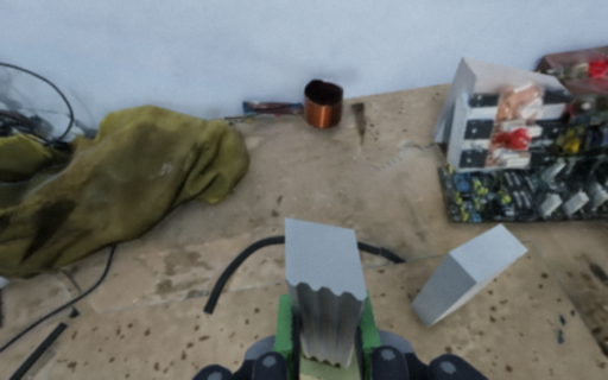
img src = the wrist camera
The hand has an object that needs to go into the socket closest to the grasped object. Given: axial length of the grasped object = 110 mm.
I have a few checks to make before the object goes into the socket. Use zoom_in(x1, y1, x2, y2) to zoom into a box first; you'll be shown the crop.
zoom_in(260, 210, 430, 380)
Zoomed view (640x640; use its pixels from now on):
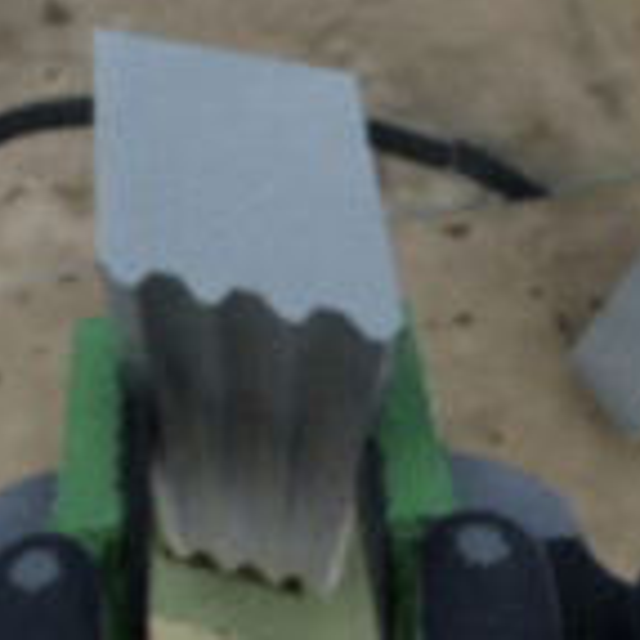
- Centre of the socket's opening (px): [222, 485]
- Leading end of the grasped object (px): [240, 483]
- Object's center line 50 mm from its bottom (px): [237, 381]
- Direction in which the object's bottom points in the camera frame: [0.06, 0.65, 0.76]
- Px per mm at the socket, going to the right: 5.4
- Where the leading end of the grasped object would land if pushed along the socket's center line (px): [242, 505]
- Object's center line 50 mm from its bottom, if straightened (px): [233, 409]

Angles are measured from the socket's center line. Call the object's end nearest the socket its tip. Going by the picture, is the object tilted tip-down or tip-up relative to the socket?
tip-down

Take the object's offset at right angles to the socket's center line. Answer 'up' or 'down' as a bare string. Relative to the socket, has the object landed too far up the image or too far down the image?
down

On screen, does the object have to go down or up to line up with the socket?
Up

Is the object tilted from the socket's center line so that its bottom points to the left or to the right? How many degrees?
Left, 0.7°

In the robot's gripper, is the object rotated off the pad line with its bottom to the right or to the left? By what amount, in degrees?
Left, 0.9°

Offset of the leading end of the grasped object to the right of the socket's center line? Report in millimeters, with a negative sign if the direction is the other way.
+3.6

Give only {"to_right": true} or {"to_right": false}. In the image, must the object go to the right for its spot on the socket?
{"to_right": false}
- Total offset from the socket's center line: 4.9 mm
